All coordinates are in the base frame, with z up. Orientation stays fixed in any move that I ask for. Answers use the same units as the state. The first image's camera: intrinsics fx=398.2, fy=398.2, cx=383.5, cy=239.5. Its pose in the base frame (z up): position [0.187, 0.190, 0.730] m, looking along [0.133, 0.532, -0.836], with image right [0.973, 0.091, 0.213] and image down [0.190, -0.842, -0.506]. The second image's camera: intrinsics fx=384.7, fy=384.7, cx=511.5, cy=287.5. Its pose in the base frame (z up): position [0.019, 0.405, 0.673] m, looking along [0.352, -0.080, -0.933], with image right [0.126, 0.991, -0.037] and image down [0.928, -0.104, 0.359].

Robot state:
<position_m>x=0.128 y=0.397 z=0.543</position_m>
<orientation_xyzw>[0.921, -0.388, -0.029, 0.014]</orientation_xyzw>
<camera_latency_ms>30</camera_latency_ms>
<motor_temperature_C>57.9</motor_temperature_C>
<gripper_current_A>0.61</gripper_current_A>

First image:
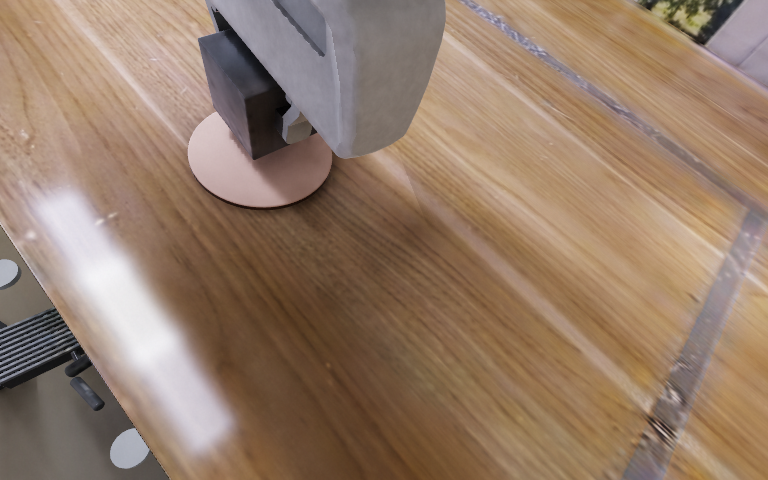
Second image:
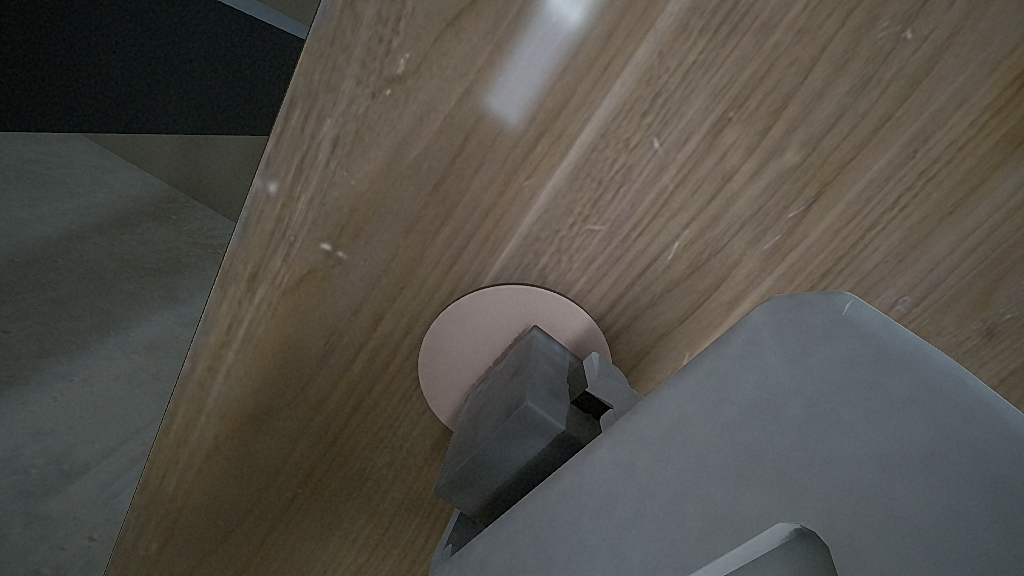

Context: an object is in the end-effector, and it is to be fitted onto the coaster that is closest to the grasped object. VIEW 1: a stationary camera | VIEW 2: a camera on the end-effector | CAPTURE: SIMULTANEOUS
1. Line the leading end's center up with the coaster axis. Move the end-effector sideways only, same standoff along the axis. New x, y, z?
x=0.127 y=0.382 z=0.543
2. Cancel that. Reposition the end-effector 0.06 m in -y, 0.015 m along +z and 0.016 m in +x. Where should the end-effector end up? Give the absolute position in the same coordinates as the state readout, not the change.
x=0.144 y=0.337 z=0.558
